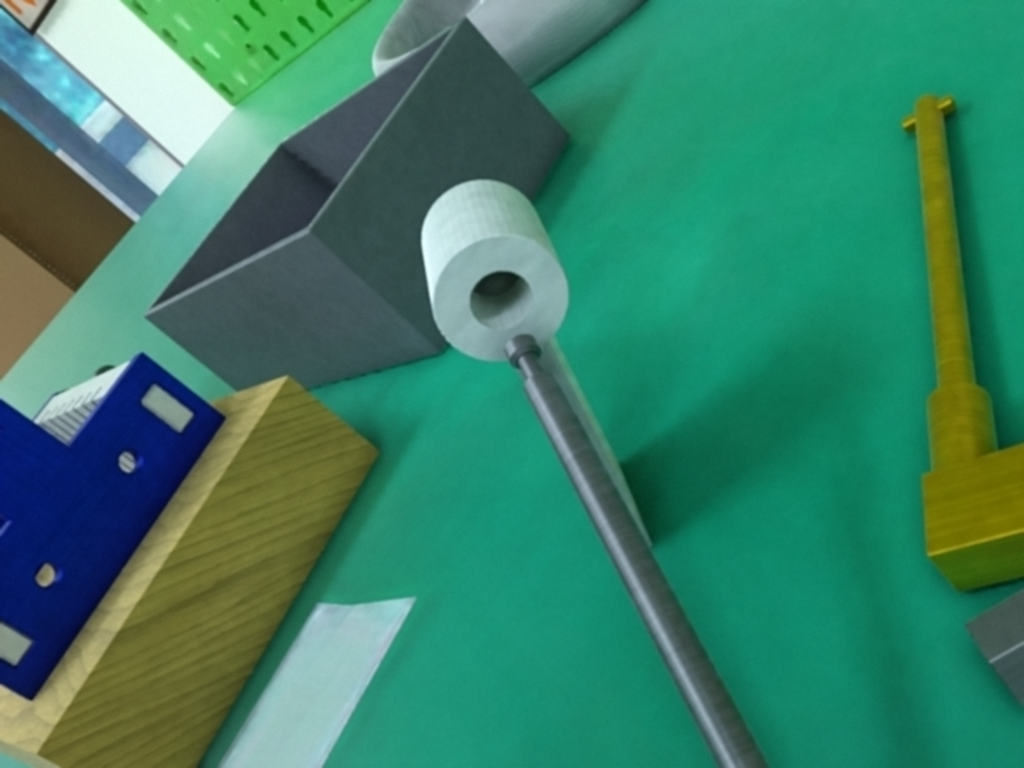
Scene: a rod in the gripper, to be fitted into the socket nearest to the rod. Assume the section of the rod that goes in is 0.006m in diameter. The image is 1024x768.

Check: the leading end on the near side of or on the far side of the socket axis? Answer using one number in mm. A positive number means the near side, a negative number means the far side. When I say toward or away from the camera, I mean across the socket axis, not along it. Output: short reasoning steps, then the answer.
Leading end at (518, 343), socket at (501, 300)
Gap along the axis ≈ 3.3 mm
Pushed straight in, it lands at (516, 335)
Its miss has a component of 37.7 px to the far side
Scale that way ≈ 5.09 px/mm
Offset = 37.7 / 5.09 = 7.4 mm
Final answer: -7.4

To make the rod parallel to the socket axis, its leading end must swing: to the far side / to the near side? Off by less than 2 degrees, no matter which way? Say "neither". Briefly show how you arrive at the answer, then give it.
If it were straight, the rod would be seen about 27° from end-on
It's seen about 49° from end-on
Its tail end leans 49 - 27 = 22° to the far side, so its leading end points to the near side
Final answer: far side

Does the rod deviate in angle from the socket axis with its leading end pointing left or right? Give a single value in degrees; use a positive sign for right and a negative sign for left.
-8

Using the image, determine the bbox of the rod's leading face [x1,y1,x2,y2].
[502, 330, 534, 355]

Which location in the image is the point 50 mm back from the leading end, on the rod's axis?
(640, 572)

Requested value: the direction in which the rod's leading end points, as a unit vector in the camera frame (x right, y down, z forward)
[-0.35, -0.70, 0.63]
